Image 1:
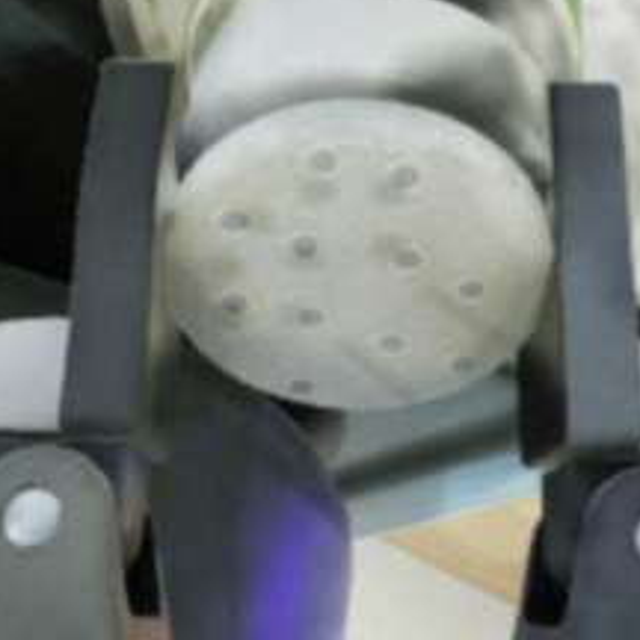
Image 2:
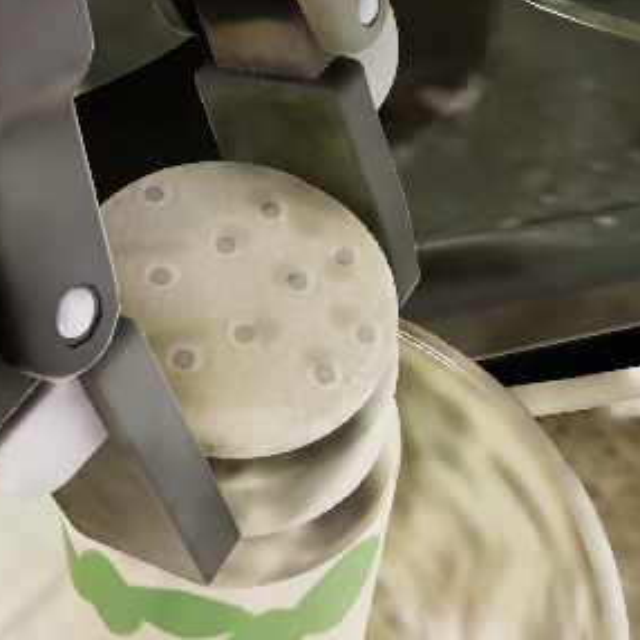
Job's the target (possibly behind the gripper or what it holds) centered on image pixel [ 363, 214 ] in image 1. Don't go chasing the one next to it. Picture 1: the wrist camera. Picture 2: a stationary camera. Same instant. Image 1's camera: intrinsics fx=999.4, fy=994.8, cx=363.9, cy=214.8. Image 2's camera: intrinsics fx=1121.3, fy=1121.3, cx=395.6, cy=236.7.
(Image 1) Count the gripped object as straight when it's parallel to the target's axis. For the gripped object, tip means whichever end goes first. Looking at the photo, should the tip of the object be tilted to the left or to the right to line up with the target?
To the right.
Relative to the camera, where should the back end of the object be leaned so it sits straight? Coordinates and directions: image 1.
Away from the camera
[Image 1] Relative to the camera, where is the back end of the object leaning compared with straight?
Toward the camera
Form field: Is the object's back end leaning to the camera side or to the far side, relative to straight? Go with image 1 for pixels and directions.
The back end leans 12° to the camera side.
